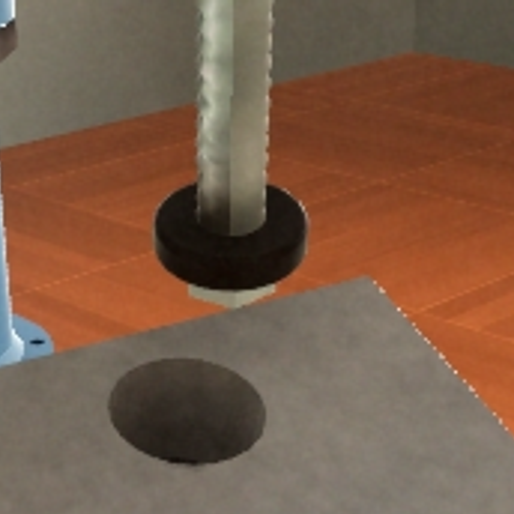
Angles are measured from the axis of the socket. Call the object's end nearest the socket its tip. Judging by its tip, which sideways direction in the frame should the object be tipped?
Left
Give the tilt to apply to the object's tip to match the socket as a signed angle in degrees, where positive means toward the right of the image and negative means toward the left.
-6°
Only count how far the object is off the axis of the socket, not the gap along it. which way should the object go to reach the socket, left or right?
left
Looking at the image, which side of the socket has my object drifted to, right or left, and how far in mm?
Right, 2.4 mm
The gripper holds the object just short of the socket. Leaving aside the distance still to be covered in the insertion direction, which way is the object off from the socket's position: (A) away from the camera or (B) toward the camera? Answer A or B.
A
